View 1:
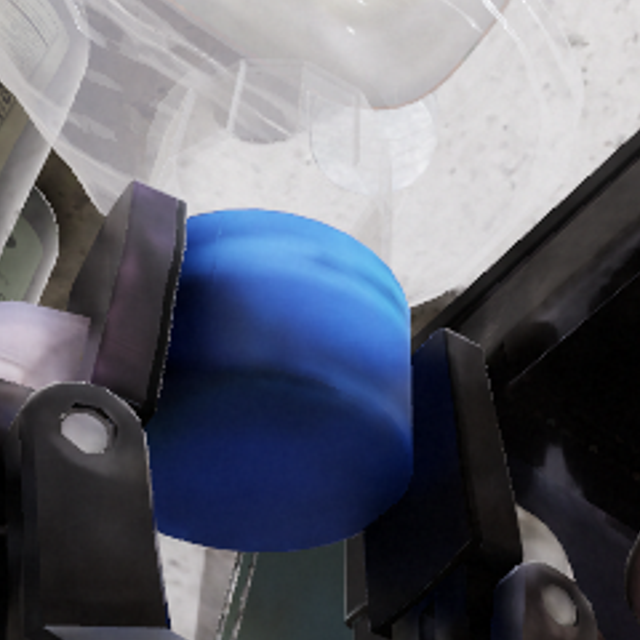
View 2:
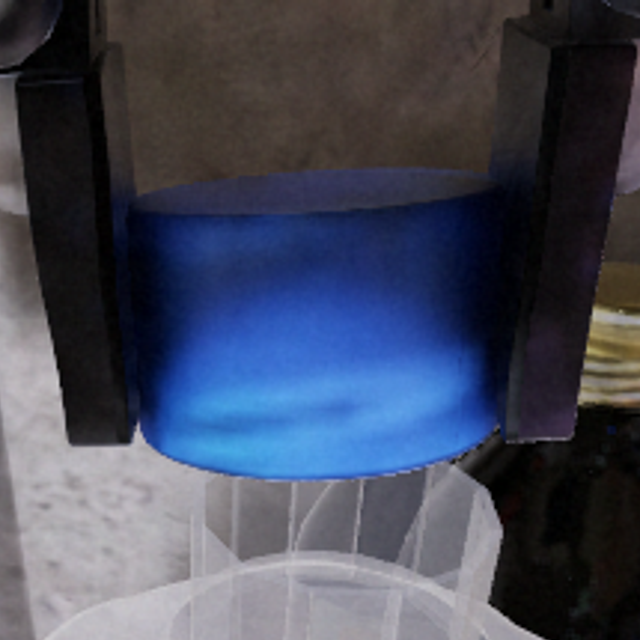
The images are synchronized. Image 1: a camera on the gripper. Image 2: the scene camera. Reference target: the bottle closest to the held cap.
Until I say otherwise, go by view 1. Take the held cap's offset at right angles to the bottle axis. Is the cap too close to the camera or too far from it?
Too far
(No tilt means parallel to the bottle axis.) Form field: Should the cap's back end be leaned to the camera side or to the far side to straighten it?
The back end should be leaned 11° to the camera side.
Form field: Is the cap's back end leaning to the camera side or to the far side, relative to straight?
The back end leans 11° to the far side.
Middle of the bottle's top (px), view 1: (267, 240)
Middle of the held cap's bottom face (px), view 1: (261, 314)
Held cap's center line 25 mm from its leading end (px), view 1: (243, 463)
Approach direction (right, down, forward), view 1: [0.02, -0.60, 0.80]
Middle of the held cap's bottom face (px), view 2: (315, 422)
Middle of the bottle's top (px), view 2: (343, 506)
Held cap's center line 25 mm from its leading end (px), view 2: (313, 200)
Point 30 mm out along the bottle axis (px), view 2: (370, 252)
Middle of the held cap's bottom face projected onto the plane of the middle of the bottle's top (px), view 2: (311, 475)
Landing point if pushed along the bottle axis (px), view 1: (265, 284)
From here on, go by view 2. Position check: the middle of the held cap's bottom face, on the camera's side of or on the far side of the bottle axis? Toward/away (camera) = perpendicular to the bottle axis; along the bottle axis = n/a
Far side
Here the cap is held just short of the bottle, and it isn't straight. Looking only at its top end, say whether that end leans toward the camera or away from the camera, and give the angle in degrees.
Away from the camera, 9°
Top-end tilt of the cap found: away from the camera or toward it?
The top end is tilted 9° away from the camera.
